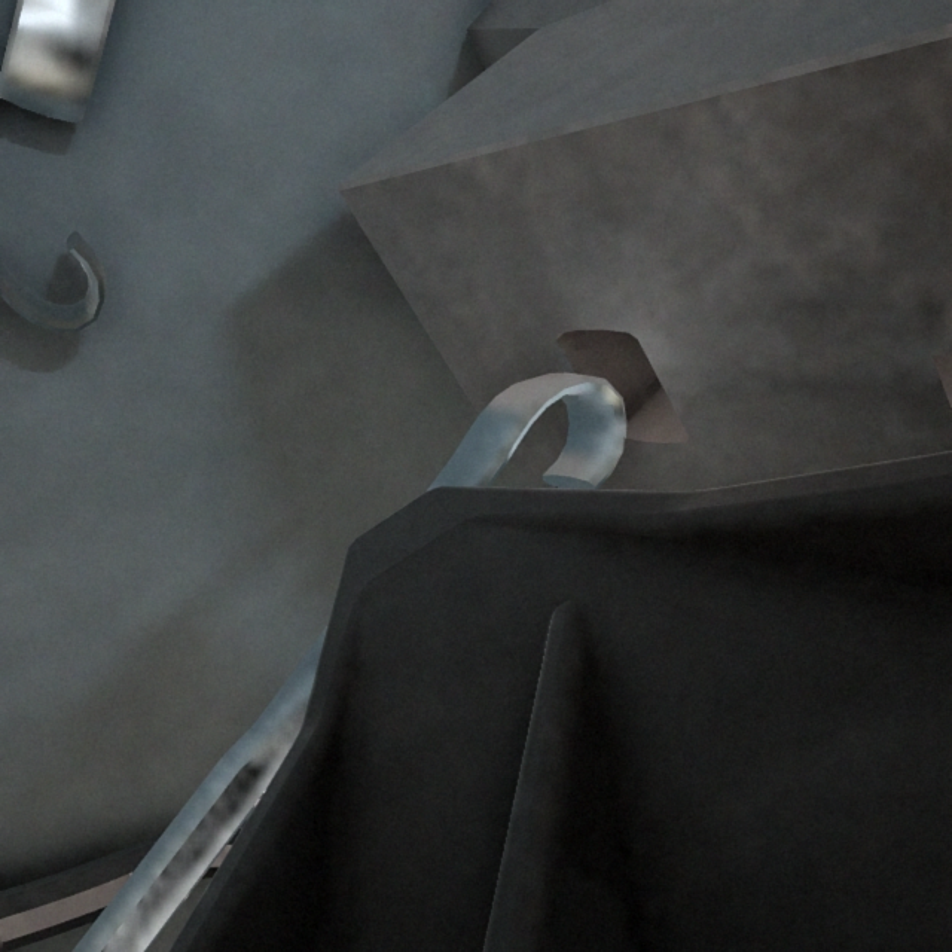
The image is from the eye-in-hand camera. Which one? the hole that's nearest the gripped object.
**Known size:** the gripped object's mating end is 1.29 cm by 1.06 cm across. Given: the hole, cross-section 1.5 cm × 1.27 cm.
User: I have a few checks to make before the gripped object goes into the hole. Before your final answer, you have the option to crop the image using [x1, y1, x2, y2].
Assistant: [440, 210, 750, 520]
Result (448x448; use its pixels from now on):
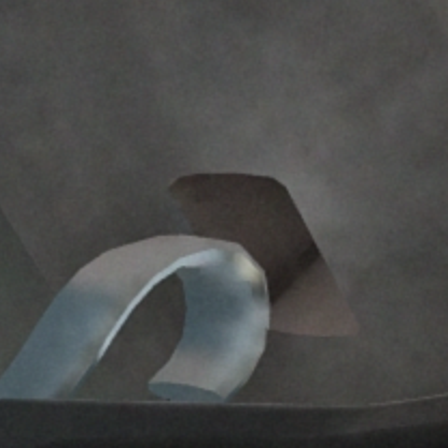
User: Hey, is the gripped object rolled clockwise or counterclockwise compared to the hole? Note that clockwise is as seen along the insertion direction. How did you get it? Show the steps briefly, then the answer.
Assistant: Across its leading end, its midline runs from (187, 221) to (249, 286)
Matched to the hole, that would run from (191, 221) to (245, 286)
So it's rolled about 7° counterclockwise
Final answer: Counterclockwise
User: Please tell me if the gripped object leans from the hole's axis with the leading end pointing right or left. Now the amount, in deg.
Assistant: Left, 8°
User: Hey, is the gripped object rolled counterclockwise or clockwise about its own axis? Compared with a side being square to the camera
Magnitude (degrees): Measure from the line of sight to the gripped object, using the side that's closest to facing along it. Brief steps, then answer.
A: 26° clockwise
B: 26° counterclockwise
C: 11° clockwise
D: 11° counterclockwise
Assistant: Across its leading end, its midline runs from (187, 221) to (249, 286)
Square to the camera, that would run from (179, 224) to (258, 283)
So it's rolled about 26° clockwise
Final answer: A
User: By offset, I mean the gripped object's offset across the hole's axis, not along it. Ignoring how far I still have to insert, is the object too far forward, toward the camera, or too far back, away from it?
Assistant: It's too far back.
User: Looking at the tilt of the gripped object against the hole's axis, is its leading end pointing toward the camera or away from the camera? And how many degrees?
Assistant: Toward, 8°
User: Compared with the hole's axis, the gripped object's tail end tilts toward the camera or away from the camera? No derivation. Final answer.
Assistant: Away
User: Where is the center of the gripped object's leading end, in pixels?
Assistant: (218, 254)
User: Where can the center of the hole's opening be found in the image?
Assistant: (262, 256)
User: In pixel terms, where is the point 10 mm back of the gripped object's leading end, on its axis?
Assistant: (142, 355)
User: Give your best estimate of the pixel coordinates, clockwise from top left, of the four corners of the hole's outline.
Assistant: (160, 174), (278, 171), (367, 340), (247, 328)
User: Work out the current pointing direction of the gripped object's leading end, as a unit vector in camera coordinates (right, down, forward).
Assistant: [0.59, -0.77, 0.25]
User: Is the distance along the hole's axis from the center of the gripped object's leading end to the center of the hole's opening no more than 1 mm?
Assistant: Yes
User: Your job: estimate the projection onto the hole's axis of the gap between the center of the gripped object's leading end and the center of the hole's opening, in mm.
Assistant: 0.6 mm
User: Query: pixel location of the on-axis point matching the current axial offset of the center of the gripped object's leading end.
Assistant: (256, 261)
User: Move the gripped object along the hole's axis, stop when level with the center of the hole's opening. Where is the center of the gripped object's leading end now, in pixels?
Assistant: (224, 248)
